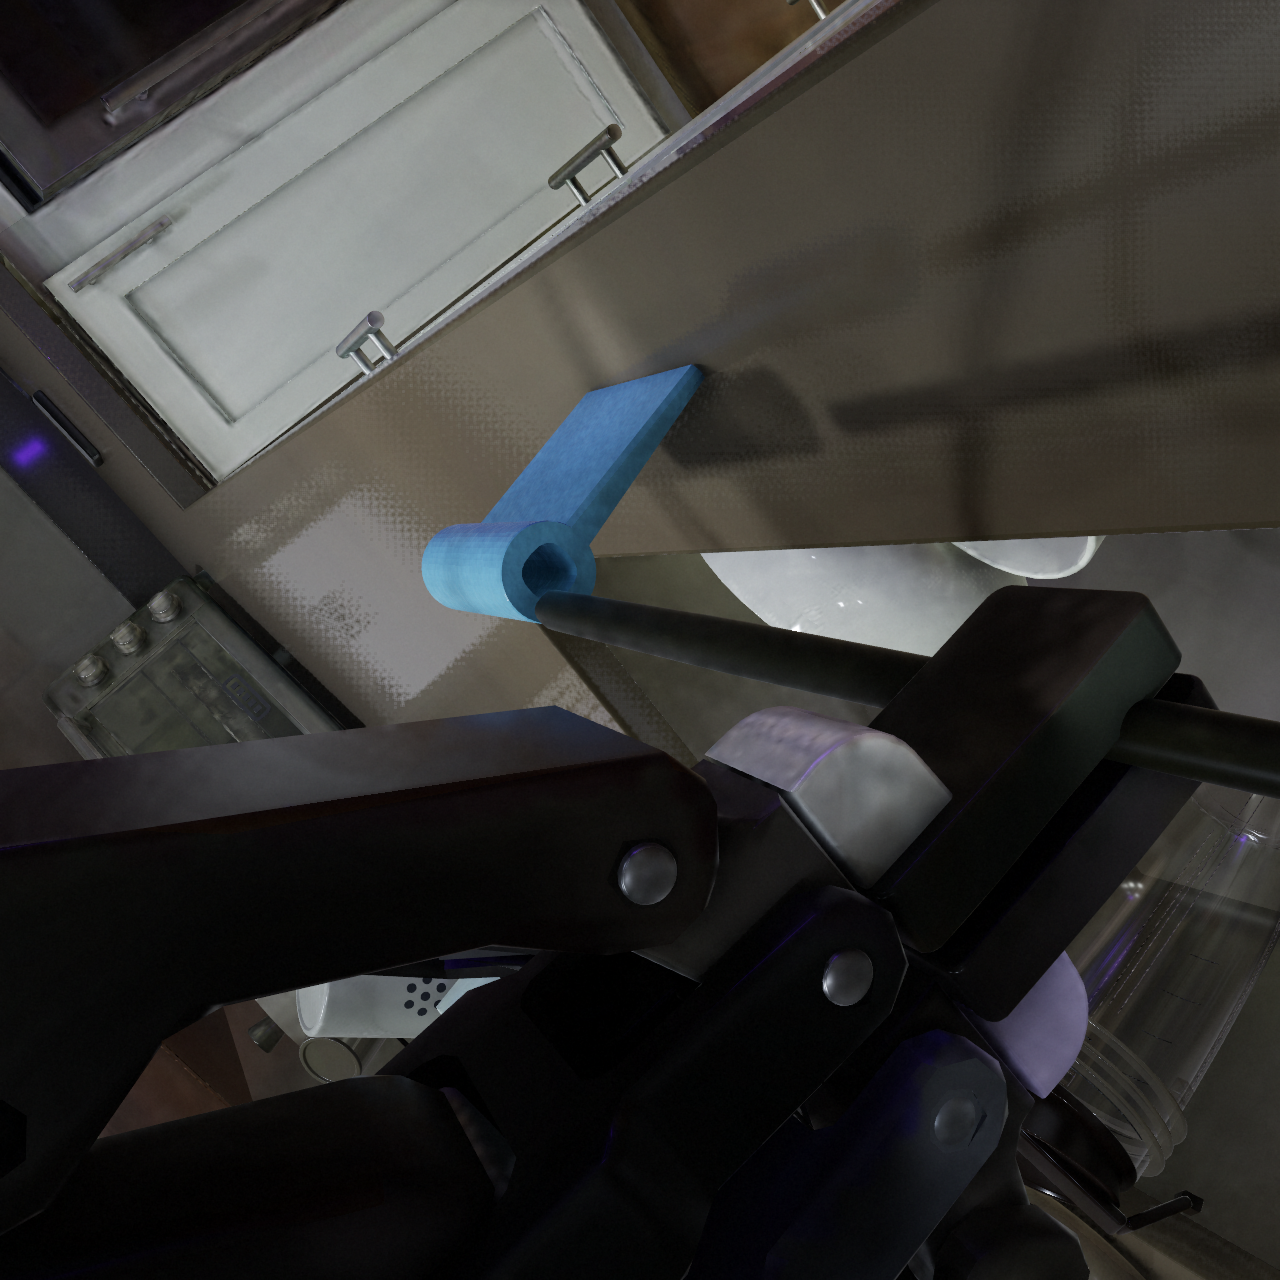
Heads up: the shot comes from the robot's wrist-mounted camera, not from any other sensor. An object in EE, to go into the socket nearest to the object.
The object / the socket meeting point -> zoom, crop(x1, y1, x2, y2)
crop(430, 470, 630, 670)
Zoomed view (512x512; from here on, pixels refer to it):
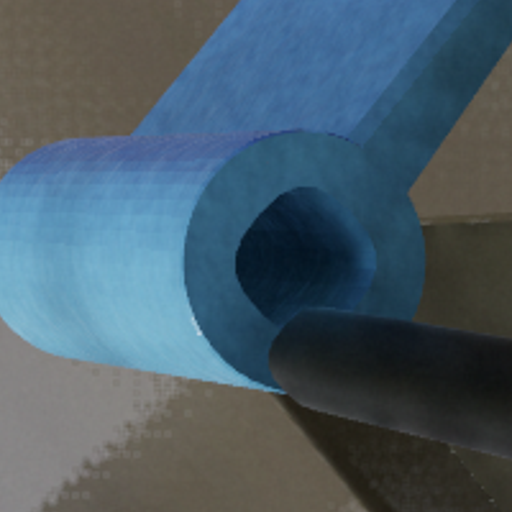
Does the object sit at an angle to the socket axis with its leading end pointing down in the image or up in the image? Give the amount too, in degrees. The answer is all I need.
up, 1 degree
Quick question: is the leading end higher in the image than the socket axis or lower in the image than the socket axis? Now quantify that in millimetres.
lower, 7.9 mm
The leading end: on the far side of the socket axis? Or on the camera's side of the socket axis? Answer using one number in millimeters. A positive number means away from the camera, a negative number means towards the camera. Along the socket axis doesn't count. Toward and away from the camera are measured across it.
-2.3
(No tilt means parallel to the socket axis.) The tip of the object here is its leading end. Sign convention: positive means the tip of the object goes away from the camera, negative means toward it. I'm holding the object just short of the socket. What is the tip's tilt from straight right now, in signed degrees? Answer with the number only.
3
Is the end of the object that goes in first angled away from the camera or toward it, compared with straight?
away
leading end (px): (311, 356)
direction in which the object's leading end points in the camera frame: [-0.39, -0.09, 0.92]
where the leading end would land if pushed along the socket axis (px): (273, 351)
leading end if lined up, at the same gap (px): (345, 265)
